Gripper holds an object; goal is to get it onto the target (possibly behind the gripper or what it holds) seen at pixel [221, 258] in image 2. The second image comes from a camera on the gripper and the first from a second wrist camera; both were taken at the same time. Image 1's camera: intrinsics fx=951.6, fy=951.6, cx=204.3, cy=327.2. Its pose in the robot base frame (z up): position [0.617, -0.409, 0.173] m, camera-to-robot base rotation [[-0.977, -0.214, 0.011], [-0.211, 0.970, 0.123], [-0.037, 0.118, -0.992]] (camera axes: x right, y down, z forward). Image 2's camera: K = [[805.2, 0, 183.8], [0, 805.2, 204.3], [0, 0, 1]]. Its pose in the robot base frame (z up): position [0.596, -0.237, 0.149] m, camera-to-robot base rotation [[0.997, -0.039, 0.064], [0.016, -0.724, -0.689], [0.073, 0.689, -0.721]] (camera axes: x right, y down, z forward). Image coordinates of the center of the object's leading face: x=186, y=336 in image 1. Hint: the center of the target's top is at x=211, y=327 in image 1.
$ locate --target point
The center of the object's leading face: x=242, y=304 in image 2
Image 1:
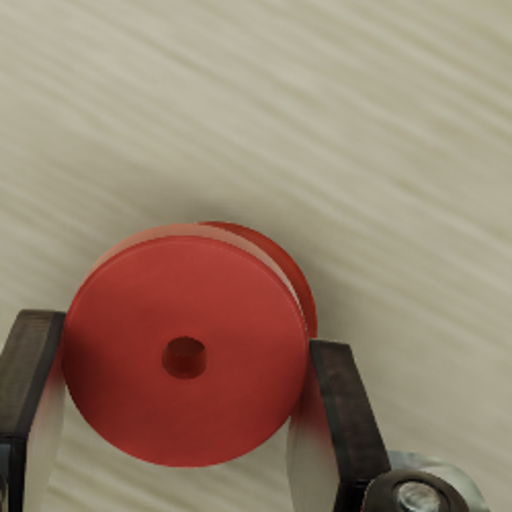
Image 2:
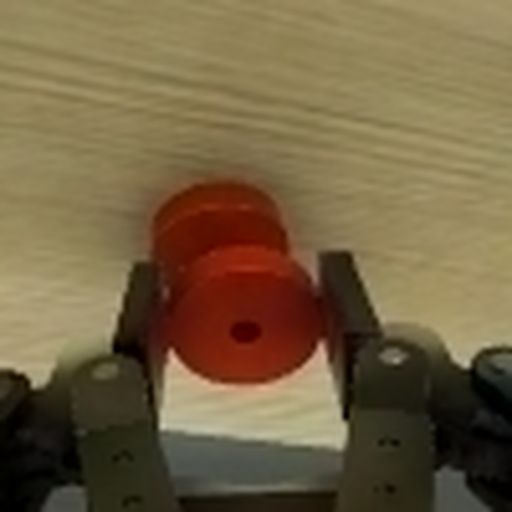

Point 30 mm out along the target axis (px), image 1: x=205, y=353
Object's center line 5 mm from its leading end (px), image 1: x=185, y=347
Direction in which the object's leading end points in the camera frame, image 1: [0.00, -0.31, 0.95]
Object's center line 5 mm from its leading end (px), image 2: x=244, y=318
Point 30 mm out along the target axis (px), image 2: x=235, y=354
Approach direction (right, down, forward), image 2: [-0.07, -0.69, 0.72]
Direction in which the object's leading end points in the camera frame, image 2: [0.00, -0.54, 0.84]
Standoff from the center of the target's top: 15.8 mm
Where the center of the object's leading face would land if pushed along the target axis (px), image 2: x=235, y=256
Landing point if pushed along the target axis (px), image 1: x=191, y=325

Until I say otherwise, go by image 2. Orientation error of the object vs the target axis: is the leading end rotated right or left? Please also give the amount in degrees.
Right, 3 degrees

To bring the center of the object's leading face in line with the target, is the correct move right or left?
Left

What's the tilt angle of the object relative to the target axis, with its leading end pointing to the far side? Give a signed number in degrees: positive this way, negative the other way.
11

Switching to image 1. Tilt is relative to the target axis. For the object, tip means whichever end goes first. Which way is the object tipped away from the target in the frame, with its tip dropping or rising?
rising

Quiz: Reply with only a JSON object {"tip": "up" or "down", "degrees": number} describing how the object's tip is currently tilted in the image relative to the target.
{"tip": "up", "degrees": 12}

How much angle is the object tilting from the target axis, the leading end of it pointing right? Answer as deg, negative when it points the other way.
-2

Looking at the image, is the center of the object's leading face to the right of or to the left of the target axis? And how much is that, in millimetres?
Left, 3.5 mm

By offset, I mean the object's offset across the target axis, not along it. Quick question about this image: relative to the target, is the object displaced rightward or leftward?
It's displaced leftward.
